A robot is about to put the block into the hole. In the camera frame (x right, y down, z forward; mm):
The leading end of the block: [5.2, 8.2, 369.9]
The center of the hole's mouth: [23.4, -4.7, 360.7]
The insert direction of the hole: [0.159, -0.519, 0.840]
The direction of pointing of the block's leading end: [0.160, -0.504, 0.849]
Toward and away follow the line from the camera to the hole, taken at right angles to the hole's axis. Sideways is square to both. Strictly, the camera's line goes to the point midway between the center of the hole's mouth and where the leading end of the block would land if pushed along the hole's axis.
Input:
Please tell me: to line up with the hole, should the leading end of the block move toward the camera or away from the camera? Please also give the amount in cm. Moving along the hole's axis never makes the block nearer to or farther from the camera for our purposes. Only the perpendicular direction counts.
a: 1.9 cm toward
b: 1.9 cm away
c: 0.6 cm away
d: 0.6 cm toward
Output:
a

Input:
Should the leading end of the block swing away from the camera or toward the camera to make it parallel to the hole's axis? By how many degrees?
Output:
Toward, 1°

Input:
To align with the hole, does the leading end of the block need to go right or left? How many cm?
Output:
Right, 1.5 cm
